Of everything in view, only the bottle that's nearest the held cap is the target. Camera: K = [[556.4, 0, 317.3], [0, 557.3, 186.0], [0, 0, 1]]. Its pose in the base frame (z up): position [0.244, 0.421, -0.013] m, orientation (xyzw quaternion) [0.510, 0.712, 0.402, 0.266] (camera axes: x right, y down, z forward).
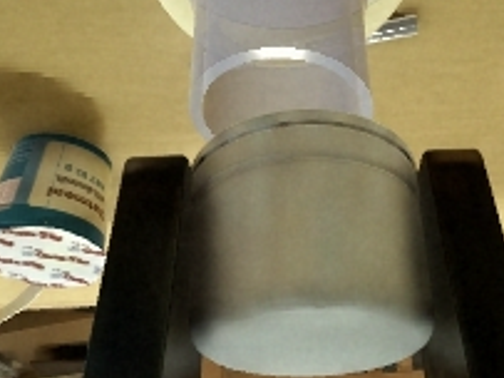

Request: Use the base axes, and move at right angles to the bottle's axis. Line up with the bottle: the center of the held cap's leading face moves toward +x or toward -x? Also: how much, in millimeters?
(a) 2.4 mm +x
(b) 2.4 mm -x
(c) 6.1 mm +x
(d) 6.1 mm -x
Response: d
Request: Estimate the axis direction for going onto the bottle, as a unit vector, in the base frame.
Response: [0.00, 0.00, -1.00]
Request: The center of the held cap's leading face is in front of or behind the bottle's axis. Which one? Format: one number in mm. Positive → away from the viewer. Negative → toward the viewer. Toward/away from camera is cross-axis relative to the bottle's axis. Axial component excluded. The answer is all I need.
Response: 7.2
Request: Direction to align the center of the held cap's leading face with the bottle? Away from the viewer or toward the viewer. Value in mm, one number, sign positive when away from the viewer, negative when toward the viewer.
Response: -7.2
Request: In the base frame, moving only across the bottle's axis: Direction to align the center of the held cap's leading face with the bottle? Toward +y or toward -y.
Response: -y
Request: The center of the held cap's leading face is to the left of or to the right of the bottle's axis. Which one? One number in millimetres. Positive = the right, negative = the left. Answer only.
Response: 2.7
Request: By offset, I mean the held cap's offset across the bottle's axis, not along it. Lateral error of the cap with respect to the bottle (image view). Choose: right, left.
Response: Right
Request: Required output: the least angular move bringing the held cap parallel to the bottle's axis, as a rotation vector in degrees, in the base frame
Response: [1, 0, 0]
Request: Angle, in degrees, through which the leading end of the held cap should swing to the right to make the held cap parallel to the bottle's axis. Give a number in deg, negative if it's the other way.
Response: 1
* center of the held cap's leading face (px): x=302, y=178
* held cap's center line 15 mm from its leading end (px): x=306, y=277
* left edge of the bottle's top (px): x=189, y=116
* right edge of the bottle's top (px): x=375, y=115
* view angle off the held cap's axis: 57°
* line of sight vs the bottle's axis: 50°
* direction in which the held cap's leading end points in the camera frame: [-0.04, -0.84, 0.53]
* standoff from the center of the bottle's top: 5.4 mm
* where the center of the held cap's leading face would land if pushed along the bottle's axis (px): x=302, y=148
